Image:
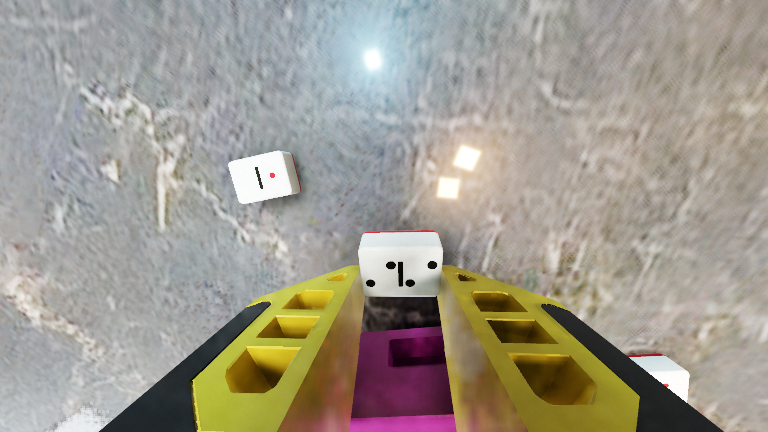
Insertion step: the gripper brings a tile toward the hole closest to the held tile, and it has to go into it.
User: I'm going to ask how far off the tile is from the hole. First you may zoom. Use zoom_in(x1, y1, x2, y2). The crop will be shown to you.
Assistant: zoom_in(300, 190, 510, 400)
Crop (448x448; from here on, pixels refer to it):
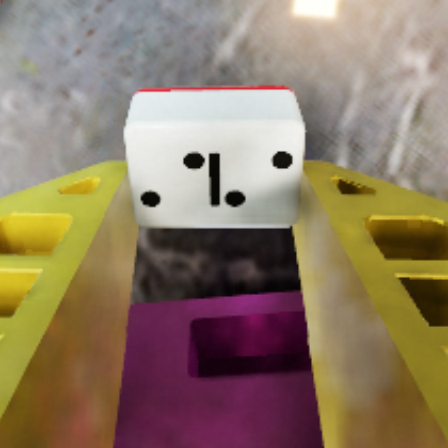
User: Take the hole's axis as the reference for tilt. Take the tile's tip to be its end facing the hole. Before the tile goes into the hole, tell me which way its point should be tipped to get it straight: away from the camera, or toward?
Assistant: Toward
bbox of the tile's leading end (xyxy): [134, 181, 299, 230]
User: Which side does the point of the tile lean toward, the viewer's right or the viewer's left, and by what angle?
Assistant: The viewer's left, 7°
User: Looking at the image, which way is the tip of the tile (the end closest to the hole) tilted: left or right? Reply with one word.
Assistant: left
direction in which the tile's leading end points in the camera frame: [0.05, 0.91, 0.42]
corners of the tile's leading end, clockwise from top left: [142, 181], [288, 181], [299, 230], [134, 230]
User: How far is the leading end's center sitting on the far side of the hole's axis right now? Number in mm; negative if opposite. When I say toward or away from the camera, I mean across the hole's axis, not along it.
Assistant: 0.4
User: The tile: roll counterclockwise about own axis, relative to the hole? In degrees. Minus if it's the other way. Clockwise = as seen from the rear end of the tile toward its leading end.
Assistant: 0
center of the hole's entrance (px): [258, 342]
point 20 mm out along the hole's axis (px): [247, 269]
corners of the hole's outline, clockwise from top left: [189, 319], [323, 309], [338, 369], [187, 378]
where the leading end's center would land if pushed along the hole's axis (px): [238, 343]
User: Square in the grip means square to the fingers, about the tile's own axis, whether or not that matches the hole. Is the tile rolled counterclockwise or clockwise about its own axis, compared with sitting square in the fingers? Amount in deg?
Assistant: 0 deg
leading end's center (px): [215, 204]
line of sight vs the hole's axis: 39 deg
